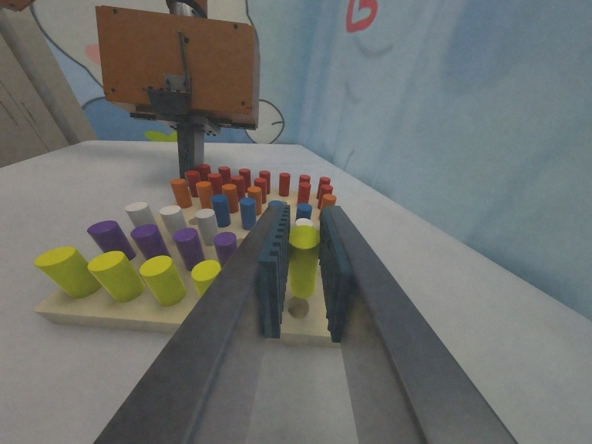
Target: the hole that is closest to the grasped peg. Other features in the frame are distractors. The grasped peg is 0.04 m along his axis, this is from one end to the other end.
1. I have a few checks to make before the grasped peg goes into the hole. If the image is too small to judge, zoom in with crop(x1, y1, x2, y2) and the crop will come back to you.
crop(260, 190, 390, 320)
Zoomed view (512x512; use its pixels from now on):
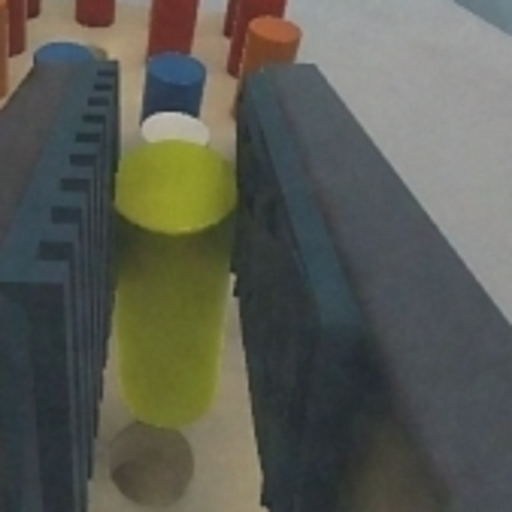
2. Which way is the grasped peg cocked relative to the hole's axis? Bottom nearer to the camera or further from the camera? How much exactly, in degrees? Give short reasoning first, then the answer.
If it were straight, the grasped peg would be seen about 35° from end-on
It's seen about 30° from end-on
Its top leans 35 - 30 = 5° nearer to the camera, so its bottom points further from the camera
Final answer: 5° further
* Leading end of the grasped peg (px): [168, 381]
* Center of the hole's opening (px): [150, 460]
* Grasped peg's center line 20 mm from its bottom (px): [170, 297]
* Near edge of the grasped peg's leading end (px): [159, 429]
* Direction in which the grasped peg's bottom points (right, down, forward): [0.01, 0.77, 0.64]
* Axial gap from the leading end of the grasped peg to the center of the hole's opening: 21.4 mm
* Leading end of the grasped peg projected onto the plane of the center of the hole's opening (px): [152, 459]
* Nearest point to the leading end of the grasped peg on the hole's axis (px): [165, 381]
